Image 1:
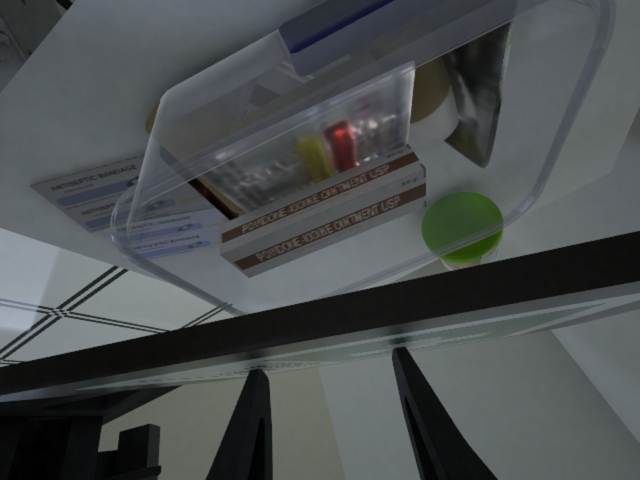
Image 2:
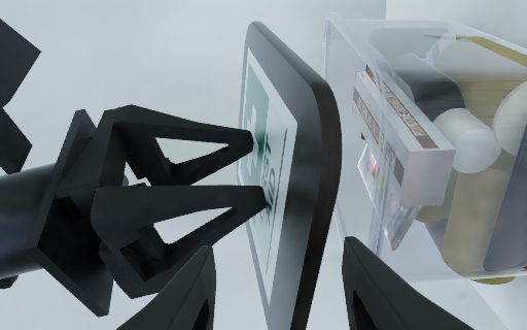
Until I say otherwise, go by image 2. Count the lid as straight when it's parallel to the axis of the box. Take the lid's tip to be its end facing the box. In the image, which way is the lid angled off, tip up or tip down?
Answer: Tip down

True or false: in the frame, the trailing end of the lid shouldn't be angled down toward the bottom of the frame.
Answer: False

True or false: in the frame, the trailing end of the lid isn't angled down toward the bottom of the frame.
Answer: True

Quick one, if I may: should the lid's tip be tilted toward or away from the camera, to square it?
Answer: Toward

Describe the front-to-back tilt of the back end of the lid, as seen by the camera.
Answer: Leaning toward the camera

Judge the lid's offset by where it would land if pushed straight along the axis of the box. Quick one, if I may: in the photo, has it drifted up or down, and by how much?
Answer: Down, 14 mm

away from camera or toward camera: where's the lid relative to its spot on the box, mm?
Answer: toward camera, 25 mm

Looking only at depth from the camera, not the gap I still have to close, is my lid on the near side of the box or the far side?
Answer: It's on the near side.
